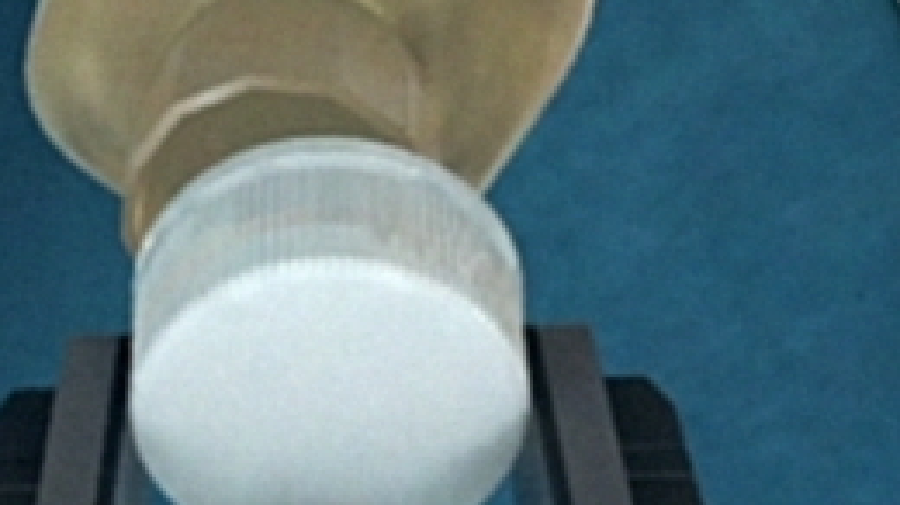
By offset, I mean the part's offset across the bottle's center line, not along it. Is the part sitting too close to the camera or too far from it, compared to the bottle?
Too far

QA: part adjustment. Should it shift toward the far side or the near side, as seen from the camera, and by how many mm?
Near side, 3.7 mm

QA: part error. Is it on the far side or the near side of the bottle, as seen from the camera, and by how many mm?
Far side, 3.7 mm

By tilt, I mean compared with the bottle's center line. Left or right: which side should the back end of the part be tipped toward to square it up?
Left

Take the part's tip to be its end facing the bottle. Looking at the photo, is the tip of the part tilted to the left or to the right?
To the left.

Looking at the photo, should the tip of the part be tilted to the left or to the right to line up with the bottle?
To the right.

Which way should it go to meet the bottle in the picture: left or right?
Left

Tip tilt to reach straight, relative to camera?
5° away from the camera.

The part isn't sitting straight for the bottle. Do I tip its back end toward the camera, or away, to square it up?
Toward

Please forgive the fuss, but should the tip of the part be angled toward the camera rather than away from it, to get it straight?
No
